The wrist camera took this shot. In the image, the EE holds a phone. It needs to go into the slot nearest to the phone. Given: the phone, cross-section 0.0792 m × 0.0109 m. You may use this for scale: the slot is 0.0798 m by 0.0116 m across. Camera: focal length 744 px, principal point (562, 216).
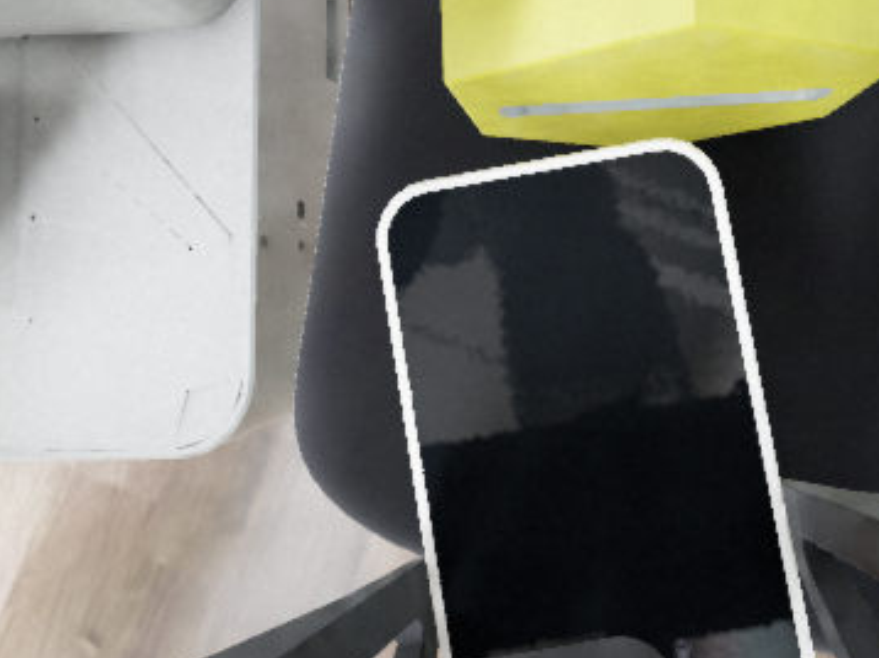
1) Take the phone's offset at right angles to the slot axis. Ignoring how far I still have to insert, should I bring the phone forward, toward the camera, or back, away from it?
I should bring it back.

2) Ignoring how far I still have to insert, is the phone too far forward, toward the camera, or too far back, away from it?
It's too far forward.
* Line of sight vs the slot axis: 77°

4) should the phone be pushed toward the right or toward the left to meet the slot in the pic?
toward the right

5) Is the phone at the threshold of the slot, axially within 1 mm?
No
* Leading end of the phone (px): (539, 161)
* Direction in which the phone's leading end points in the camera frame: [-0.17, -0.98, 0.08]
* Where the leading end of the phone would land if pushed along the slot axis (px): (535, 83)
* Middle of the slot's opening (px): (663, 103)

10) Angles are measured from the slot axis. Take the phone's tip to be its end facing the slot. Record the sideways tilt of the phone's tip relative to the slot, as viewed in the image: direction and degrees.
Left, 7°

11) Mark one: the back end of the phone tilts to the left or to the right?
right
